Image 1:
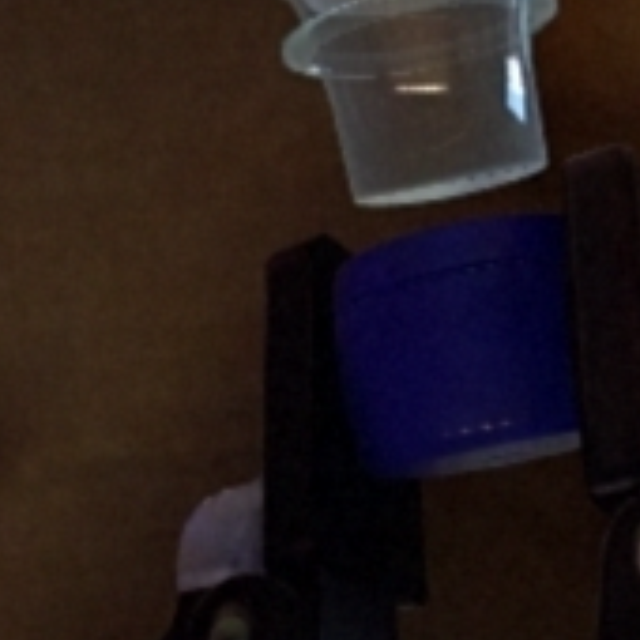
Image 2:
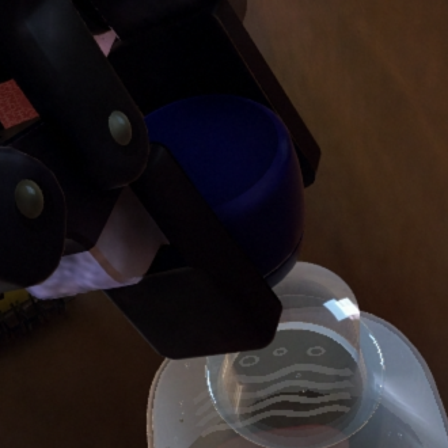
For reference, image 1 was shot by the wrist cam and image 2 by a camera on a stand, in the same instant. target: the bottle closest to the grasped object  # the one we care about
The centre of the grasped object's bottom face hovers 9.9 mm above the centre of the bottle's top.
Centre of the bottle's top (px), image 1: [450, 182]
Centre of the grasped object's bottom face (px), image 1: [465, 252]
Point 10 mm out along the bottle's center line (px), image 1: [467, 266]
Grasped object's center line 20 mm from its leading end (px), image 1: [501, 438]
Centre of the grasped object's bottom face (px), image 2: [220, 245]
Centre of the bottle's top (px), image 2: [291, 314]
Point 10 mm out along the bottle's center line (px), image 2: [289, 281]
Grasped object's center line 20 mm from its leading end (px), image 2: [196, 159]
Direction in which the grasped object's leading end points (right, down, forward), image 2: [0.27, 0.62, 0.74]
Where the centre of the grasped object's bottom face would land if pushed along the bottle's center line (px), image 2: [224, 278]
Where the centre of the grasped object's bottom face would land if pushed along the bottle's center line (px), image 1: [447, 162]
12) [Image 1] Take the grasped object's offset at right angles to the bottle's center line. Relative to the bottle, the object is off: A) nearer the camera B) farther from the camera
A
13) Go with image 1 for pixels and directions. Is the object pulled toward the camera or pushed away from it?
pulled
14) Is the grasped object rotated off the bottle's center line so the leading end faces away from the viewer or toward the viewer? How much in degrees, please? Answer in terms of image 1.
Away, 7°
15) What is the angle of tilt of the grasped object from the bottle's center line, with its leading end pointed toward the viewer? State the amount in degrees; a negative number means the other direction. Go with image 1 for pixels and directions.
-7
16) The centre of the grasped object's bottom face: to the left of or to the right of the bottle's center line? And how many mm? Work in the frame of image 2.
Left, 10.9 mm
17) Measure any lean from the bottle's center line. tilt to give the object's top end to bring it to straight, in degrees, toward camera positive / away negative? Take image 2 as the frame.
+4°
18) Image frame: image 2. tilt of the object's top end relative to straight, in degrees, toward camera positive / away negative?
-4°
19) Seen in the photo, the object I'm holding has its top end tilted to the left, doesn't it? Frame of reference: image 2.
Yes
